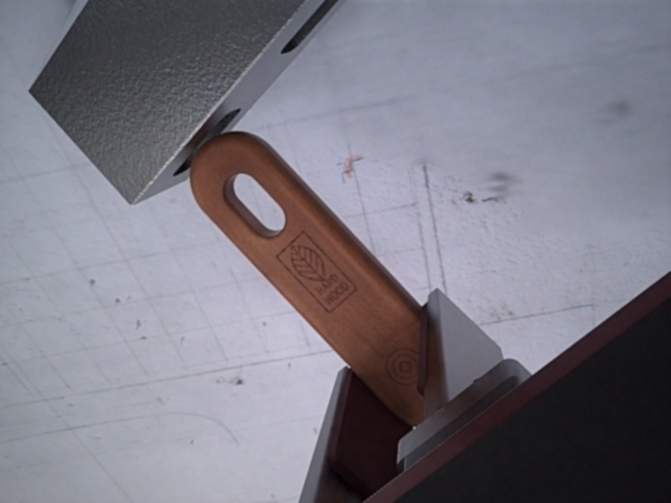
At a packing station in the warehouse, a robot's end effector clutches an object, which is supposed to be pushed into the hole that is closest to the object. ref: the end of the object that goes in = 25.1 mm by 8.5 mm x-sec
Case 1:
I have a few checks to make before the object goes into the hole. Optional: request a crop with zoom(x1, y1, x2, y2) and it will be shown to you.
zoom(70, 60, 450, 440)
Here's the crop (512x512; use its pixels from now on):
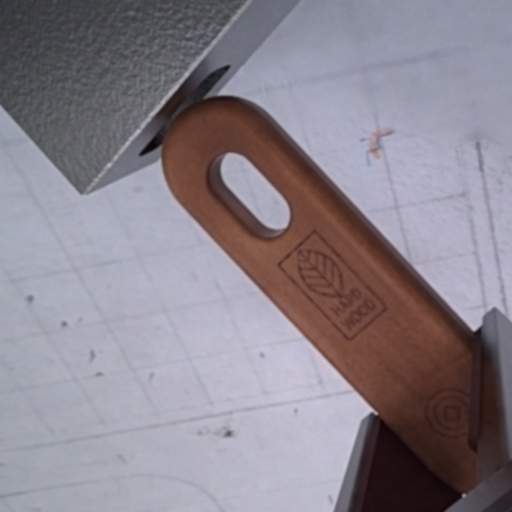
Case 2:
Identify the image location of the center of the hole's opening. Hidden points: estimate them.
[183, 111]
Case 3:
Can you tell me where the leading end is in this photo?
[180, 113]
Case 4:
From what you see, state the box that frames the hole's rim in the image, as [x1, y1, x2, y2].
[133, 62, 235, 160]
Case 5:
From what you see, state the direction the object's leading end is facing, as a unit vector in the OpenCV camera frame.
[-0.68, -0.73, -0.04]
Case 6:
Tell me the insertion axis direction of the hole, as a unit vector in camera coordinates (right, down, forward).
[-0.67, -0.75, -0.02]
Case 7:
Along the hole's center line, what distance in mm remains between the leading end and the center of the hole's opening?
0.2 mm
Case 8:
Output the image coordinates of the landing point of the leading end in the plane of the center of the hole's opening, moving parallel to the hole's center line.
[180, 112]
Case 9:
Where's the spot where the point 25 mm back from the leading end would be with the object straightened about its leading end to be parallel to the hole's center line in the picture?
[267, 210]
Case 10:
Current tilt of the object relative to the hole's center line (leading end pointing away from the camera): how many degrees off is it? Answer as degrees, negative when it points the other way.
-1
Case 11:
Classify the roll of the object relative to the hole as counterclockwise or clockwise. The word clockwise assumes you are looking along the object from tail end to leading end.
clockwise
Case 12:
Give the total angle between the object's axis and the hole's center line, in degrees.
2 degrees
